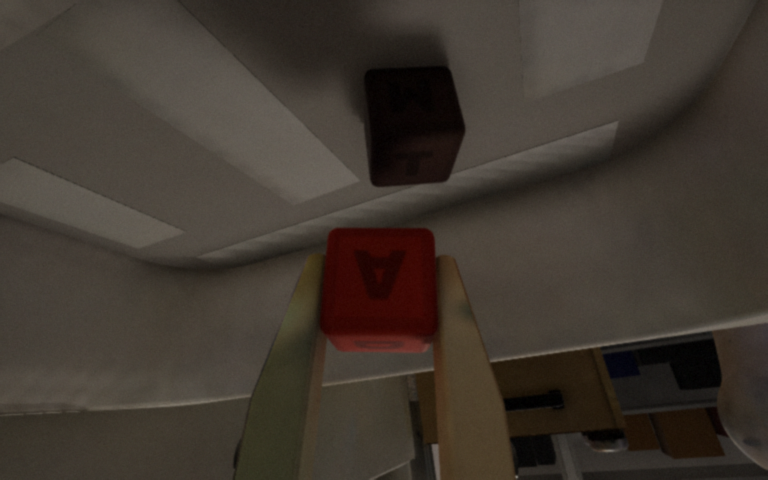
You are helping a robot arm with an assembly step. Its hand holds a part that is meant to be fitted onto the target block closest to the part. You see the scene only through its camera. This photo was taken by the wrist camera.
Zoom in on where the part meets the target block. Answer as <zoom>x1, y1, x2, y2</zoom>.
<zoom>270, 90, 570, 390</zoom>
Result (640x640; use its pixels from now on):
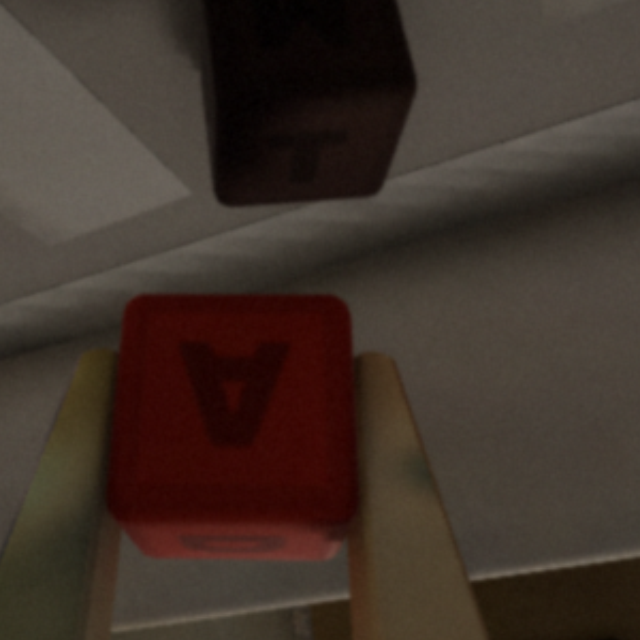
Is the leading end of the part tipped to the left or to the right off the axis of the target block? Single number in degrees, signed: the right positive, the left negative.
7
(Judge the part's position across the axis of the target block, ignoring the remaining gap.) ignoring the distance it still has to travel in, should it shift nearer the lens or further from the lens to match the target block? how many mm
nearer the lens, 2 mm
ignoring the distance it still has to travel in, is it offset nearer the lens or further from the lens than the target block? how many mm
further from the lens, 2 mm
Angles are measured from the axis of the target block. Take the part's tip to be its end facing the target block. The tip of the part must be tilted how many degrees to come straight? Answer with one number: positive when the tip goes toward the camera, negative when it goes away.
+2°
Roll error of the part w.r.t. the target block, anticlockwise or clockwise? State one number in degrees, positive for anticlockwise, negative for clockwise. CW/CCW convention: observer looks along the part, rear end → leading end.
4
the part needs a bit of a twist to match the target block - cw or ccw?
cw
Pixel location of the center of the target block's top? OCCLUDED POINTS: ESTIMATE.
[310, 157]
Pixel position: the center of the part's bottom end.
[239, 334]
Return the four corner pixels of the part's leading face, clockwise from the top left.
[126, 287], [347, 288], [330, 372], [154, 370]
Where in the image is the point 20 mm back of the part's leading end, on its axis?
[237, 450]
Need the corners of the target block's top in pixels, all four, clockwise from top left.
[222, 103], [418, 91], [379, 201], [220, 212]
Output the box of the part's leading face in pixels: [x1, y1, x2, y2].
[126, 287, 347, 372]
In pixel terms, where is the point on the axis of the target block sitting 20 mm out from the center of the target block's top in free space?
[327, 253]
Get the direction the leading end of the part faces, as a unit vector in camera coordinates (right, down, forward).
[0.02, -0.90, 0.44]
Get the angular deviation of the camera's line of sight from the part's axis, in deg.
65
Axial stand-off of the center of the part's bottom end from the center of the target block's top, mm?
32 mm
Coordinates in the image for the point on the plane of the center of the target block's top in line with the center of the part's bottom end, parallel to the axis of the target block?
[221, 177]
